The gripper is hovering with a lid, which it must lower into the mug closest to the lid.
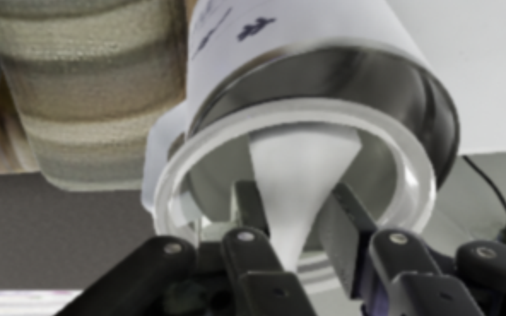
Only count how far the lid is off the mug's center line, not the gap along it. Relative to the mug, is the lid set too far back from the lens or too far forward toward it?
Too far back from the lens, 8 mm.
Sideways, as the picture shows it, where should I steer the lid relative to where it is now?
Further right
